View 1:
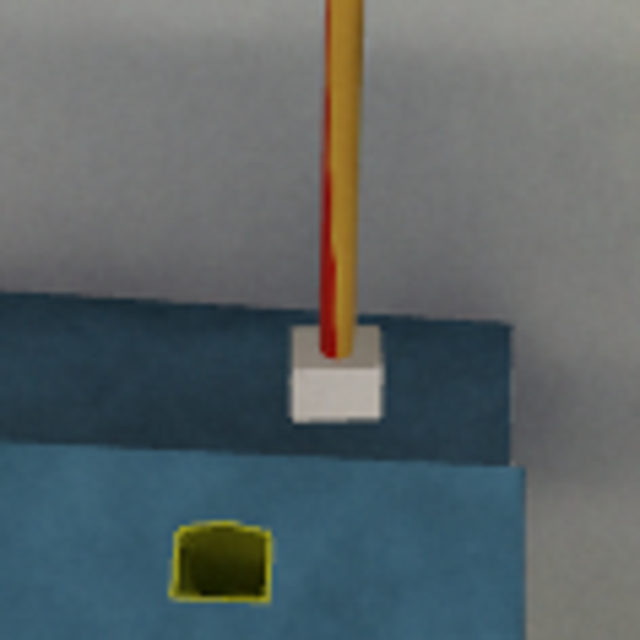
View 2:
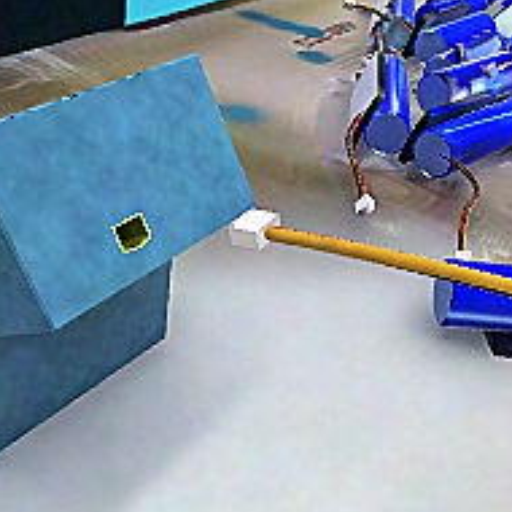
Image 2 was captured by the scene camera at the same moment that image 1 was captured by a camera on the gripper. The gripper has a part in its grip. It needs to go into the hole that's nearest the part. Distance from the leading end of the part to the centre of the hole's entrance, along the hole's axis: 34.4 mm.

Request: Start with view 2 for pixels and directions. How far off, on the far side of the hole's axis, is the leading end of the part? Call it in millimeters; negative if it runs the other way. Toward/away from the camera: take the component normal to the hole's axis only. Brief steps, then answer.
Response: View 2: leading end at (241, 228), hole at (132, 233)
View 1: leading end at (335, 396), hole at (222, 560)
Let g be the gap along the axis, d the offset away from view 2's camera, and s the offset downward in view 2
s ≈ 2.2 mm
In view 2 it looks 15.2 mm out along the axis: 0.62 g + 0.78 d - 0.01 s = 15.2
In view 1 it looks 8.1 mm across the axis (right is positive): -0.9 d + 0.43 s = 8.1
Solving: g = 34.6 mm, d = -7.9 mm
=> -7.9
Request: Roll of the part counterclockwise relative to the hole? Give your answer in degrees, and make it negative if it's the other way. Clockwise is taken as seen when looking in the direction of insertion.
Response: 5
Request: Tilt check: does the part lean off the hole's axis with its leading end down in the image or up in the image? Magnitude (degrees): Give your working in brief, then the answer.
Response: Leading end at (241, 228)
30 mm back along its center line: (423, 246)
If it were straight, that would be at (413, 198)
The difference has a component of 49.9 px down in the image
At about 7.94 px/mm, that's 49.9 / 7.94 = 6.3 mm
Its tail end leans asin(6.3 / 30) = 12° that way, so its leading end points up in the image
=> 12 degrees up
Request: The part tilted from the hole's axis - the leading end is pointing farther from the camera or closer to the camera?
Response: Closer
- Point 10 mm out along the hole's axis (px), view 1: (218, 516)
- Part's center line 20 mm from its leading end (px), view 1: (340, 206)
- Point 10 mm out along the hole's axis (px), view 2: (169, 226)
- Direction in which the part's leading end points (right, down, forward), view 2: [-0.85, -0.09, 0.52]
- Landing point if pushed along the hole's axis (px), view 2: (98, 253)
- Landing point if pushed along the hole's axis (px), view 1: (334, 565)
